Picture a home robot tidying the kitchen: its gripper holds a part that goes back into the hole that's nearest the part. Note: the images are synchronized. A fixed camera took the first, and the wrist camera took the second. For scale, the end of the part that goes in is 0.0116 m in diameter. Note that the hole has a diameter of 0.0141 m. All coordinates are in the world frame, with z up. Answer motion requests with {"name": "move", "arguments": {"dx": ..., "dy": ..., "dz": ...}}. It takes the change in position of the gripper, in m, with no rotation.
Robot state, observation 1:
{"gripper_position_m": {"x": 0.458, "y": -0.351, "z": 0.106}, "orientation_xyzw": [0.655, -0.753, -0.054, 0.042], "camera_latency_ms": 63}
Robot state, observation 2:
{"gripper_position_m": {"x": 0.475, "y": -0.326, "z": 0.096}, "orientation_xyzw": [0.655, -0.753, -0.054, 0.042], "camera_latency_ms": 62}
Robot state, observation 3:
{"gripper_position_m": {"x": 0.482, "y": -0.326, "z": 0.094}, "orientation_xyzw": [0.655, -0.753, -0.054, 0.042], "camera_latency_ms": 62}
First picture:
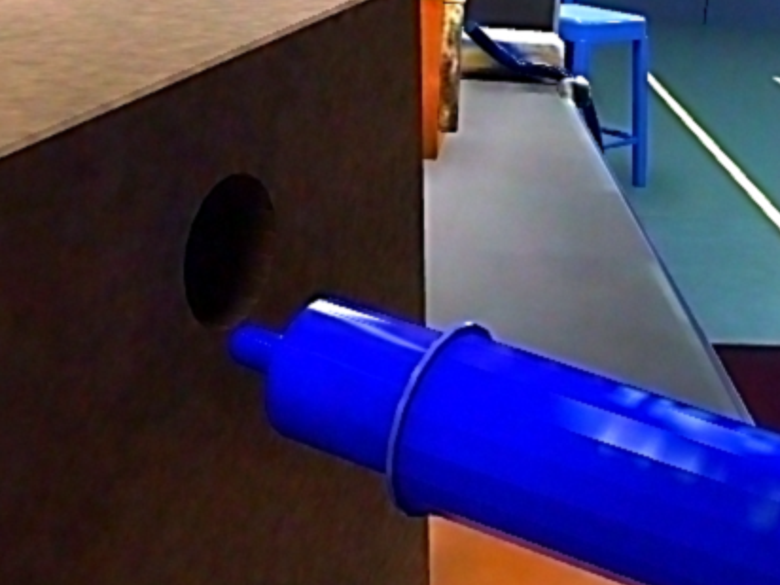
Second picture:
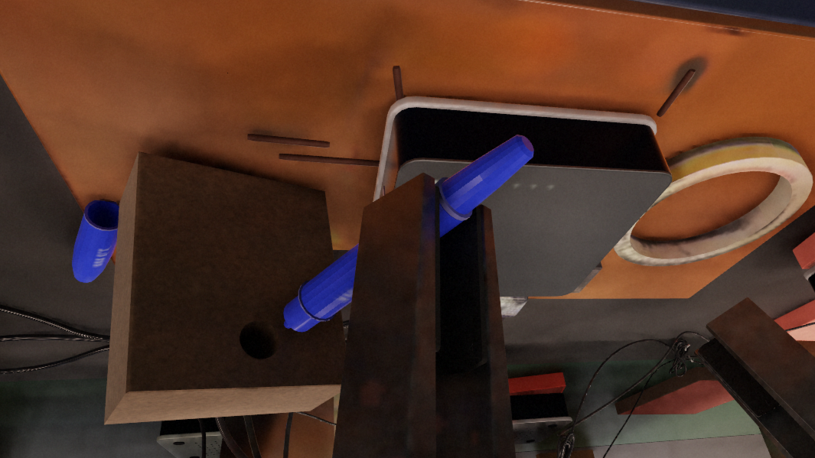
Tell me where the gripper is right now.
{"x": 0.482, "y": -0.326, "z": 0.094}
